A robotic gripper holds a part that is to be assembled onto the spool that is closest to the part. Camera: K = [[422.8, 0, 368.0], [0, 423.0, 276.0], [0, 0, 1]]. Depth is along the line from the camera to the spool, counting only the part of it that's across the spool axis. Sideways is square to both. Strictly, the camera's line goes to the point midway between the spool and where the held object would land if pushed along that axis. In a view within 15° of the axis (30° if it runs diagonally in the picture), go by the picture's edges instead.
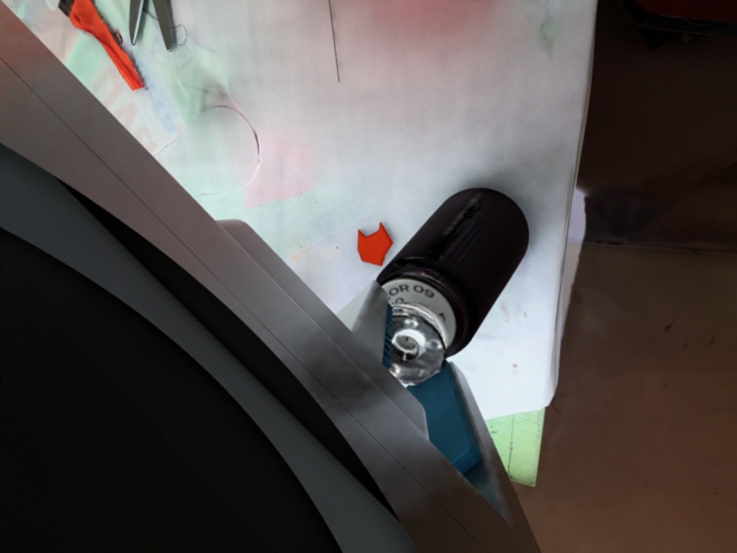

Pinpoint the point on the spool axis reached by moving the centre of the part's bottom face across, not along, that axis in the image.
(400, 336)

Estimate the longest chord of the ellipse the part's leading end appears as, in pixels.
74 px

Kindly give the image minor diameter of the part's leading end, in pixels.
62 px

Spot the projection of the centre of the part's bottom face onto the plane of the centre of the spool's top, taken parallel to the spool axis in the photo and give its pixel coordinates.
(423, 317)

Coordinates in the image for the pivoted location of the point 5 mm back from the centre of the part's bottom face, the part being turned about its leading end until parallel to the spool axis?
(406, 341)

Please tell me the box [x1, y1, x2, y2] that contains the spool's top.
[368, 273, 463, 365]

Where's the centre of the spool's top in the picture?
(413, 320)

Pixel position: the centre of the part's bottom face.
(411, 333)

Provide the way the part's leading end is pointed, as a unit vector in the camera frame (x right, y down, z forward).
[0.28, -0.38, 0.88]

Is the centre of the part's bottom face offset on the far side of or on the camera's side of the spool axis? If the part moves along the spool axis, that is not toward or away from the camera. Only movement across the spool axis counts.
camera's side

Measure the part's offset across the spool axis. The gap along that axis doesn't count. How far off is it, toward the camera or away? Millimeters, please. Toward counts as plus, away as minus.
+3.4 mm

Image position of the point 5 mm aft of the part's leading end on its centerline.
(408, 342)

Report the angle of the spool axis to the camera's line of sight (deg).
31.6°

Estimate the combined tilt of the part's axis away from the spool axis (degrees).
8.3°
